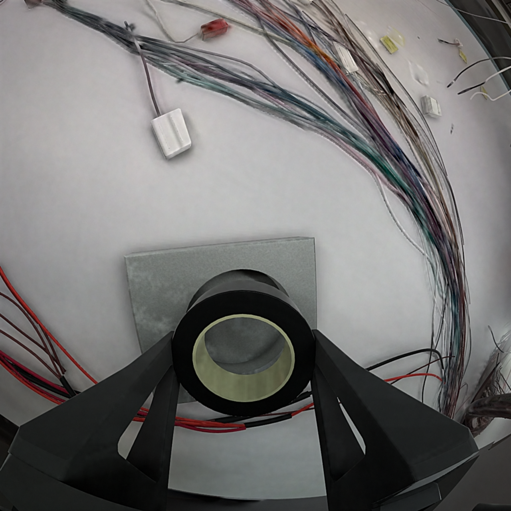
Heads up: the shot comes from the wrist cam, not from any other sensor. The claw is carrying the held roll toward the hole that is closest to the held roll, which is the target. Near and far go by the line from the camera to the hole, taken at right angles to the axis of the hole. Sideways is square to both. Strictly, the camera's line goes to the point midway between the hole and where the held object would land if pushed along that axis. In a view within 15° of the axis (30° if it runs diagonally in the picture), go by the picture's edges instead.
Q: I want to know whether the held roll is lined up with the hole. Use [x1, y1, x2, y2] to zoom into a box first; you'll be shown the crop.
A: [150, 230, 380, 460]
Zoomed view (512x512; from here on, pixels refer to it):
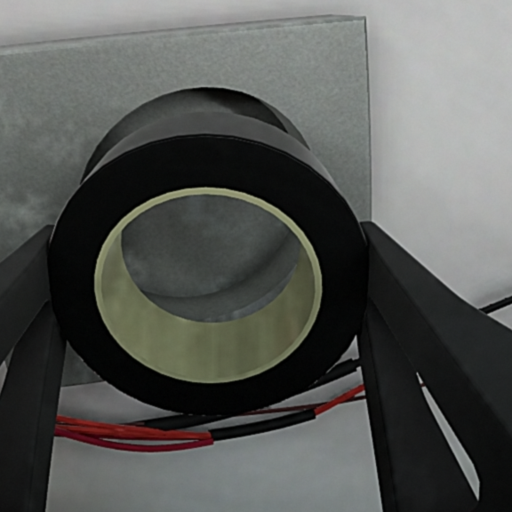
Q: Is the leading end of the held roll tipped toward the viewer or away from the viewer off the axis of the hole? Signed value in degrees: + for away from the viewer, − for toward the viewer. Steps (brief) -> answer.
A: Leading end at x=210, y=246
20 mm back along its center line: x=207, y=292
If it were straight, that would be at x=238, y=291
The difference has a component of 13.3 px toward the viewer
At about 4.77 px/mm, that's 13.3 / 4.77 = 2.8 mm
Its rear end leans asin(2.8 / 20) = 8° that way, so its leading end points away from the viewer
Answer: 8
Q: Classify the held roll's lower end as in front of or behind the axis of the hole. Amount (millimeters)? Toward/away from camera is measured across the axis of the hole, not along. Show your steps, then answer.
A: Leading end at x=210, y=246, hole at x=203, y=211
Gap along the axis ≈ 20.7 mm
Pushed straight in, it lands at x=189, y=212
Its miss has a component of 7.1 px toward the viewer
Scale that way ≈ 3.77 px/mm
Offset = 7.1 / 3.77 = 1.9 mm
Answer: 1.9 mm in front
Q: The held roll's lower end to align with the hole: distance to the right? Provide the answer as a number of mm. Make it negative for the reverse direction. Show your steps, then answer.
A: Leading end at x=210, y=246, hole at x=203, y=211
Gap along the axis ≈ 20.7 mm
Pushed straight in, it lands at x=189, y=212
Its miss has a component of 12.6 px to the left
Scale that way ≈ 4.13 px/mm
Offset = 12.6 / 4.13 = 3.1 mm
Answer: 3.1
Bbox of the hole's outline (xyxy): [76, 86, 319, 318]
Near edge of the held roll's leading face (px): x=140, y=127
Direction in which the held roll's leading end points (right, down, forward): [-0.02, -0.08, 1.00]
